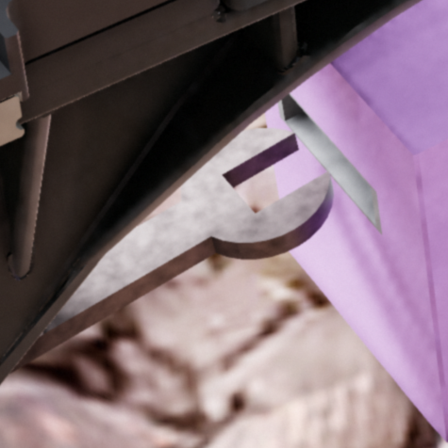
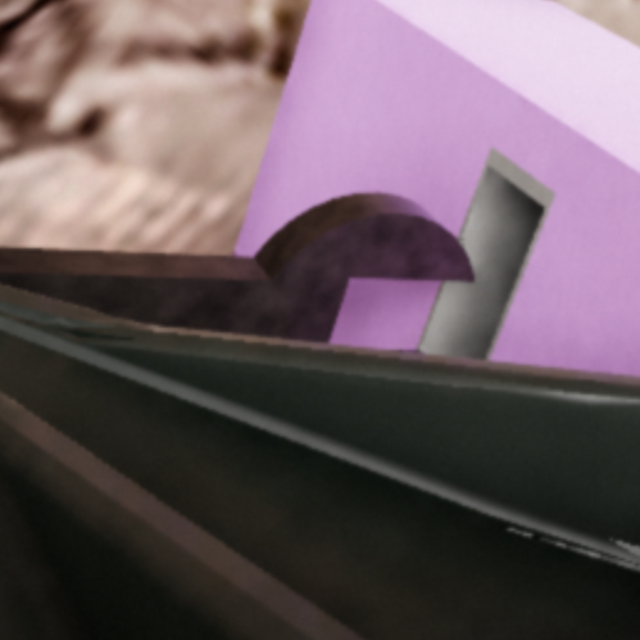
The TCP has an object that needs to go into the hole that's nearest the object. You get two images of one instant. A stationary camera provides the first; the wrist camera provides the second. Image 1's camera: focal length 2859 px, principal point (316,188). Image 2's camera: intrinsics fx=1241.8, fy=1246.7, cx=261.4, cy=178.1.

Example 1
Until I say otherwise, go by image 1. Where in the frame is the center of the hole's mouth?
(326,153)
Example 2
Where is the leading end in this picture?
(313,159)
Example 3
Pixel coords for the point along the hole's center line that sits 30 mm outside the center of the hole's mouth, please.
(156,239)
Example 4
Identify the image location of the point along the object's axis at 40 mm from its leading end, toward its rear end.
(90,289)
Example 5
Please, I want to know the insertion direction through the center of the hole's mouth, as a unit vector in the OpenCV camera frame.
[0.86, -0.43, 0.28]
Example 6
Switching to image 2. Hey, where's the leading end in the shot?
(447,317)
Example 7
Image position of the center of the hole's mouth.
(466,315)
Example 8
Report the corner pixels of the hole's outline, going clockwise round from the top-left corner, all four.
(488,164), (545,207), (444,462), (397,409)
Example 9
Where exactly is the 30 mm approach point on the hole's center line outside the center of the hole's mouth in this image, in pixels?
(186,315)
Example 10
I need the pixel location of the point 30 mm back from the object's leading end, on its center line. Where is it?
(151,311)
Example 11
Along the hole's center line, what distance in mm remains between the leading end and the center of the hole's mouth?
2.4 mm
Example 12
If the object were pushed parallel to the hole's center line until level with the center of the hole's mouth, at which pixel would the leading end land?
(466,317)
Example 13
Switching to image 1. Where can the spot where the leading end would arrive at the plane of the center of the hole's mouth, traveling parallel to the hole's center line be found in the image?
(327,153)
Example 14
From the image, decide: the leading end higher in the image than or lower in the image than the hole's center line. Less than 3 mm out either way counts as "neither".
neither
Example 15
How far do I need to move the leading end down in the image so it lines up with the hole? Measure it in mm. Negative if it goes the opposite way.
0.0
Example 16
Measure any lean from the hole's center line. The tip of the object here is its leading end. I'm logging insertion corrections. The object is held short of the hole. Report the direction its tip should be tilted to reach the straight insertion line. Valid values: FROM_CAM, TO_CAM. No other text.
FROM_CAM
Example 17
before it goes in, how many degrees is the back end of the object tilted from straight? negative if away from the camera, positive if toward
-1.9°
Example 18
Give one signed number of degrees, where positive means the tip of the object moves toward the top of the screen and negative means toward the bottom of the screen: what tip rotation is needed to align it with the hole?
-3.4
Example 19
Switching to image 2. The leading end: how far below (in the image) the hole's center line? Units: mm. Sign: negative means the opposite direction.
0.1
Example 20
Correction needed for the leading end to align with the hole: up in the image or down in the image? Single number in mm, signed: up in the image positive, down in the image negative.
0.1
